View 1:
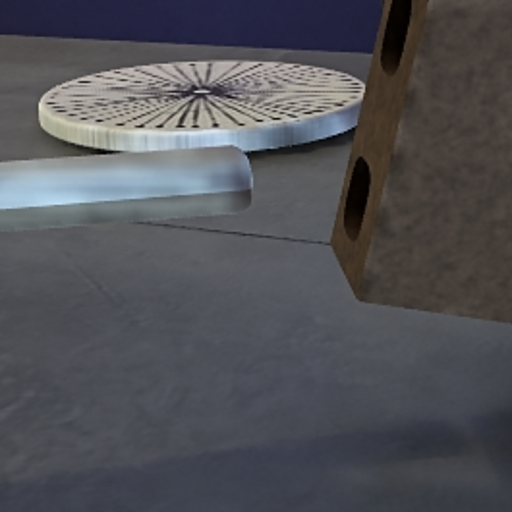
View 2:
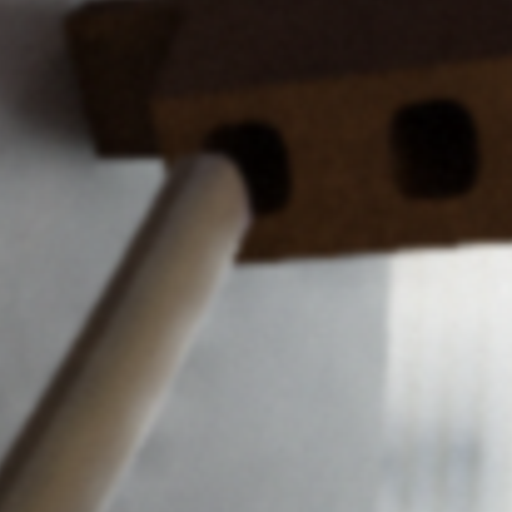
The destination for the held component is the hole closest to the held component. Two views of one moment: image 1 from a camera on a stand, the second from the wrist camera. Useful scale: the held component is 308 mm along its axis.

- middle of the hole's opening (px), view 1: (356, 199)
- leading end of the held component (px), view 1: (245, 177)
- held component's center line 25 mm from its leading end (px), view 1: (75, 195)
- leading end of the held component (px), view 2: (213, 189)
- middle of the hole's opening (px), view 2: (245, 170)
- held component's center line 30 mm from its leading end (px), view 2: (112, 369)
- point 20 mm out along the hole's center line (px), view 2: (223, 249)
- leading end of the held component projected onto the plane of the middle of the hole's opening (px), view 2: (231, 131)
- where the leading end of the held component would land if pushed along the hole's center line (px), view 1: (348, 194)
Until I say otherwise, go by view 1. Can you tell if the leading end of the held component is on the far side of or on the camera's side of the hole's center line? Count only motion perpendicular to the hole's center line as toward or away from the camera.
far side
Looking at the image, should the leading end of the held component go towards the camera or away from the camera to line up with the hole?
towards
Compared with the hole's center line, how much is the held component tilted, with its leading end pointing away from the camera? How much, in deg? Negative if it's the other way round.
5
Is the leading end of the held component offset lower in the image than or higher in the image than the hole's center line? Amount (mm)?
higher, 0.5 mm
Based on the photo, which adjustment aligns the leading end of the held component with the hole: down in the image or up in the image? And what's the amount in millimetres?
down, 0.5 mm
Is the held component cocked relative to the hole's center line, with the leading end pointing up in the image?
yes
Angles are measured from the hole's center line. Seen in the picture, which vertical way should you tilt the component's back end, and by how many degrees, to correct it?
Up, 14°
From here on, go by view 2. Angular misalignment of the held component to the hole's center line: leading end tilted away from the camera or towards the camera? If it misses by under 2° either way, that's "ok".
towards
